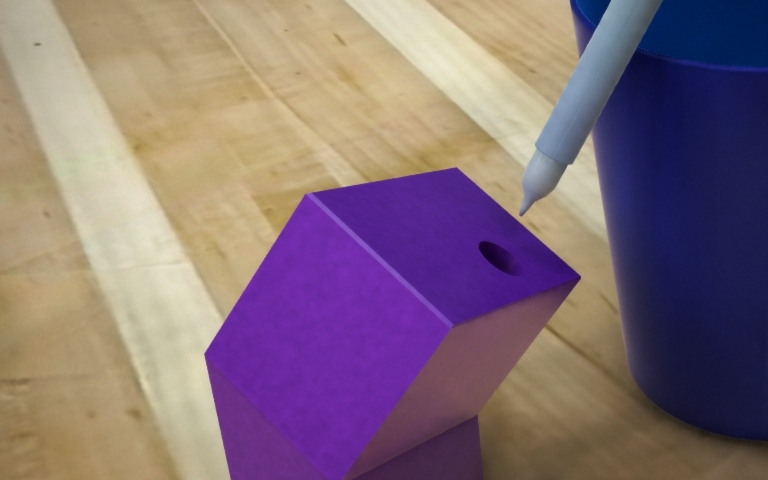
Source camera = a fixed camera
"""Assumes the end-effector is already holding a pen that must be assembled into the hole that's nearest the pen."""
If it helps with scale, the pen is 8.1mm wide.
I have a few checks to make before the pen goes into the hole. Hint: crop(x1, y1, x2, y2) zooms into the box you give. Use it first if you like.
crop(400, 100, 680, 380)
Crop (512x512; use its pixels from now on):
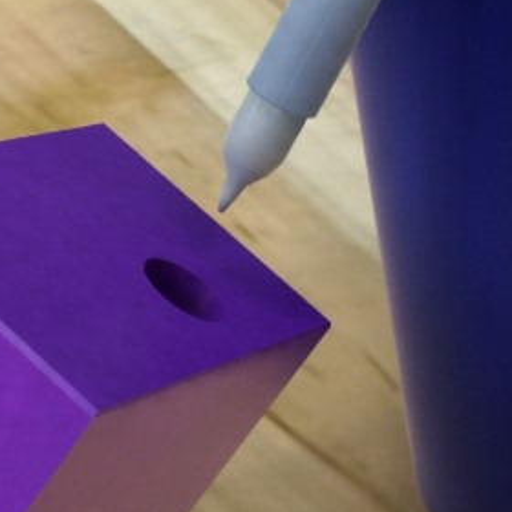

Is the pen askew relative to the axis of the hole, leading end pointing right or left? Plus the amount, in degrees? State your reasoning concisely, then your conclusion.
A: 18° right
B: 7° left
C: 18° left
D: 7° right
Leading end at (220, 211)
20 mm back along its center line: (308, 47)
If it were straight, that would be at (328, 61)
The difference has a component of 23.8 px left
At about 9.81 px/mm, that's 23.8 / 9.81 = 2.4 mm
Its back end leans asin(2.4 / 20) = 7° that way, so its leading end points right
Final answer: D

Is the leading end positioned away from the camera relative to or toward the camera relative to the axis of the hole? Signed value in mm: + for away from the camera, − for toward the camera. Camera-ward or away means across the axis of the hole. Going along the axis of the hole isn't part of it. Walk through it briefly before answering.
Leading end at (220, 211), hole at (184, 289)
Gap along the axis ≈ 7.0 mm
Pushed straight in, it lands at (183, 262)
Its miss has a component of 22.0 px away from the camera
Scale that way ≈ 3.54 px/mm
Offset = 22.0 / 3.54 = 6.2 mm
Final answer: 6.2

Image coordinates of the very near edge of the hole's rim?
(173, 305)

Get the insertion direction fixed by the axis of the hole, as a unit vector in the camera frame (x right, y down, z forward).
[-0.51, 0.76, 0.41]

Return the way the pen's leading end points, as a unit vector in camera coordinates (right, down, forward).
[-0.42, 0.83, 0.36]
